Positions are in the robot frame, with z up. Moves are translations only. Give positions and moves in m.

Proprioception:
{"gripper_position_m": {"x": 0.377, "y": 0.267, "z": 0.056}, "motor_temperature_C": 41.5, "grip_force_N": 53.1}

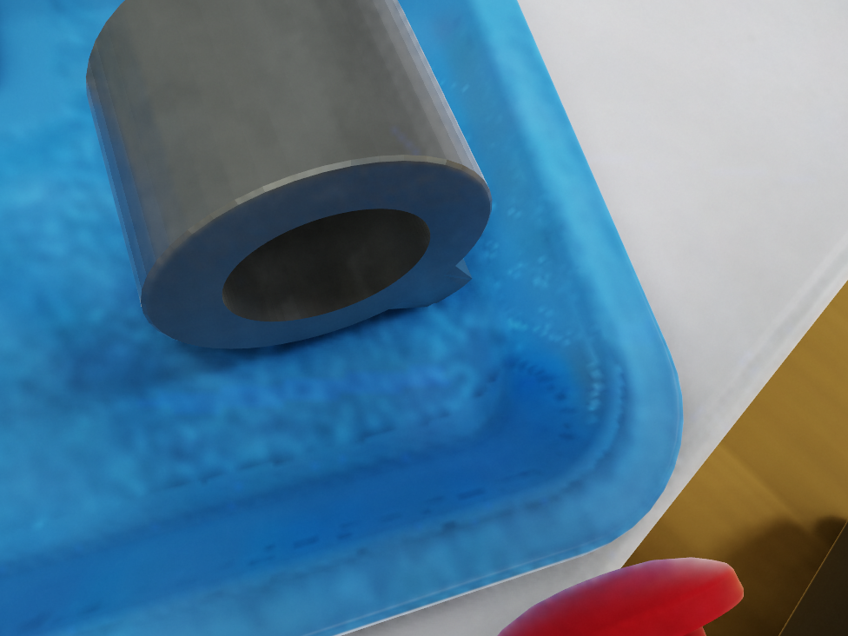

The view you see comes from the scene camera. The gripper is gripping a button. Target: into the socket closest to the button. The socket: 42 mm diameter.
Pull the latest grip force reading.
53.1 N
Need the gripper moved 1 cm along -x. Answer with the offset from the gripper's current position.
{"x": -0.010, "y": 0.000, "z": 0.000}
